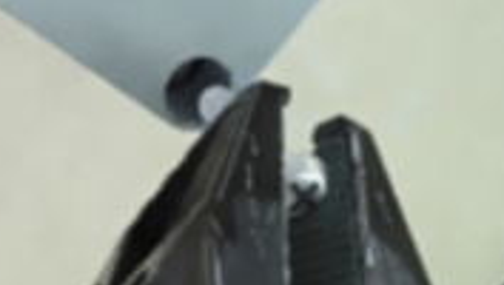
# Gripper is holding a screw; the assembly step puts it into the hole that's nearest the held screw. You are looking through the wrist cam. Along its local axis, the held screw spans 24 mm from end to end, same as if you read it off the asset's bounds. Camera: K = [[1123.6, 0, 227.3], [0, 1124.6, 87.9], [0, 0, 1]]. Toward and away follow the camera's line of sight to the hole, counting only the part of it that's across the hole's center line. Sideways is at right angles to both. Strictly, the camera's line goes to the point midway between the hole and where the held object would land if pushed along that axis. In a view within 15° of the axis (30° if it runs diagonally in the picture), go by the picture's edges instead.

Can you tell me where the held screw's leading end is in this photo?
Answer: [213, 100]
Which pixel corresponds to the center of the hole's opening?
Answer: [198, 90]
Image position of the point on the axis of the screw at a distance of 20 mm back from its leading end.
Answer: [286, 178]
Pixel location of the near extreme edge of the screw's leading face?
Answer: [202, 88]
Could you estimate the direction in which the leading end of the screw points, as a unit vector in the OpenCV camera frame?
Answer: [-0.38, -0.38, 0.84]
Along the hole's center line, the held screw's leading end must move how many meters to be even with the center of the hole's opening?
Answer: 0.0010 m
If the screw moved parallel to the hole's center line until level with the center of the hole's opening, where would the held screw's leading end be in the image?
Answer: [209, 96]
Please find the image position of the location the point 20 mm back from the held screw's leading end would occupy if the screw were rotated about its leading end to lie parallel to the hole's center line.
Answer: [287, 176]
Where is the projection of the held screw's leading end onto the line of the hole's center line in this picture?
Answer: [201, 94]
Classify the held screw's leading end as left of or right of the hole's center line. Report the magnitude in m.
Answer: right, 0.0005 m
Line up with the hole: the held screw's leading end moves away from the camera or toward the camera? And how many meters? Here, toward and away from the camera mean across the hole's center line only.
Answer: toward, 0.0017 m
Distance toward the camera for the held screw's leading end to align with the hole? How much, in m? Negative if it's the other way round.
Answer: +0.0017
